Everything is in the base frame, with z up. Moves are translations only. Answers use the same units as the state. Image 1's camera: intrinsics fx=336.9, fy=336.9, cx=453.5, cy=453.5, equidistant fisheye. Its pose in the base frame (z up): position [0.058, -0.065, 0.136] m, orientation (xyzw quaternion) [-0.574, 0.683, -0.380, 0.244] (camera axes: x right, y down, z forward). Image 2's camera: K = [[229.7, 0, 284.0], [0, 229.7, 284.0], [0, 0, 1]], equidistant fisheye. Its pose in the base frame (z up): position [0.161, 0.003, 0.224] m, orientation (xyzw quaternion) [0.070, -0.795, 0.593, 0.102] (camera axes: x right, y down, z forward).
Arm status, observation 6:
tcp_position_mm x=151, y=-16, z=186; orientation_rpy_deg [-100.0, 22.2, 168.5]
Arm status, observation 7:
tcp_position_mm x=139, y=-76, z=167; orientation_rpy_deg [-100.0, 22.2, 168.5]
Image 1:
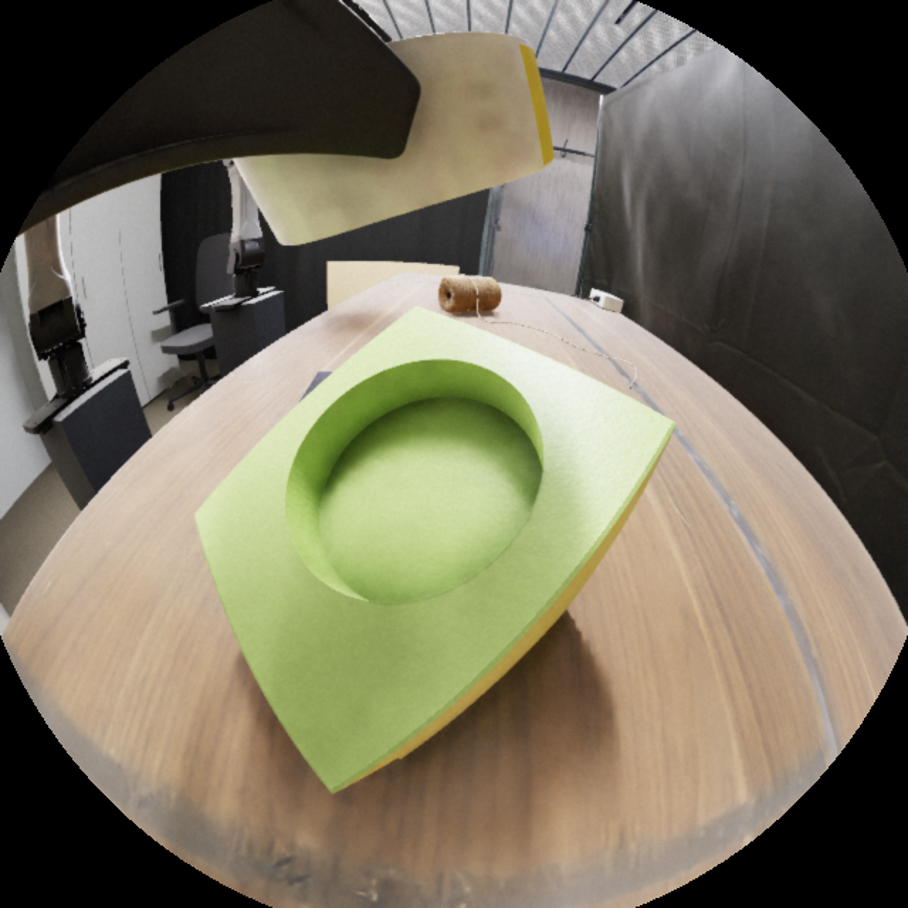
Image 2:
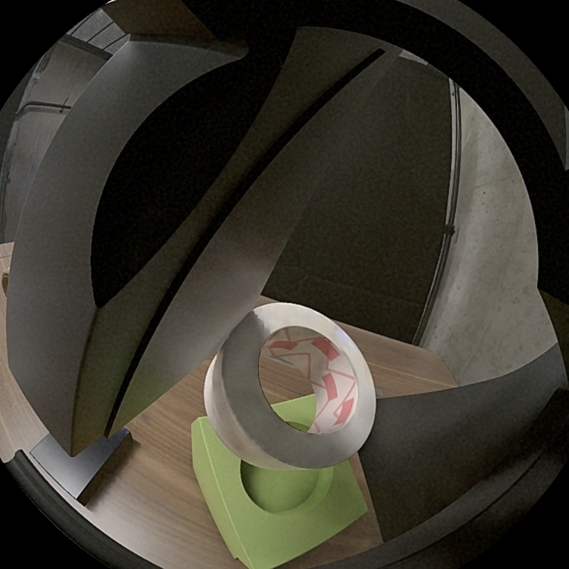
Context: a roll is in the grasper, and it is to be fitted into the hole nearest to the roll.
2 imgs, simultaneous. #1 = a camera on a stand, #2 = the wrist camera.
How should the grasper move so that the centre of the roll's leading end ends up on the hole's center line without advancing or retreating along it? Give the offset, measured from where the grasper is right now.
x=-36, y=22, z=-21

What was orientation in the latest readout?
[-100.0, 22.2, 168.5]
